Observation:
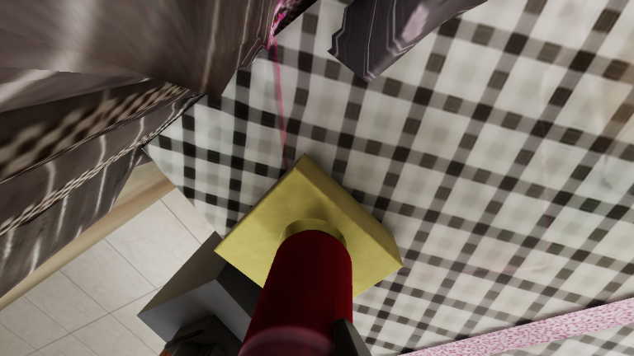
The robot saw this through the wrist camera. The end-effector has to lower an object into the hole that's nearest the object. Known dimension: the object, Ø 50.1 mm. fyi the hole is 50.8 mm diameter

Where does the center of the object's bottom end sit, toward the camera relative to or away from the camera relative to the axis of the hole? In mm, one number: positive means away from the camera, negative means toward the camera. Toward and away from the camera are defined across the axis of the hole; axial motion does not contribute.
-2.4

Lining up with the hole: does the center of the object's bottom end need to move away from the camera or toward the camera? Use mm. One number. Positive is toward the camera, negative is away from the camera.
-2.4

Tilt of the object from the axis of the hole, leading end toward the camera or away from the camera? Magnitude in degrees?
away, 8.5°

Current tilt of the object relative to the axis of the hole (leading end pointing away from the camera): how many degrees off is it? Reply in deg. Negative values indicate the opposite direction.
+8.5

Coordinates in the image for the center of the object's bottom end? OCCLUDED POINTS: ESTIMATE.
[313, 259]

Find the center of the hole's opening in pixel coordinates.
[312, 248]

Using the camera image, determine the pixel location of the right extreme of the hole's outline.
[346, 255]

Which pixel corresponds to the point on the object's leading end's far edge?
[308, 287]

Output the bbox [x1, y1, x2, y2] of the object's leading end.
[281, 229, 347, 287]

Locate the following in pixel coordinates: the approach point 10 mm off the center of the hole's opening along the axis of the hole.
[310, 257]

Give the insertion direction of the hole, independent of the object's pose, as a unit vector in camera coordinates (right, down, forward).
[0.12, -0.36, 0.92]

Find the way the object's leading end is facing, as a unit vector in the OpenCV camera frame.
[0.09, -0.22, 0.97]

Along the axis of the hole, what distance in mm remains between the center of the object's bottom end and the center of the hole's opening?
13.8 mm

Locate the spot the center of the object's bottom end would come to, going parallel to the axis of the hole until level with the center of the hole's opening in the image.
[316, 246]

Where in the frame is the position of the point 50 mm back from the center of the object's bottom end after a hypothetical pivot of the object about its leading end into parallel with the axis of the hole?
[300, 332]
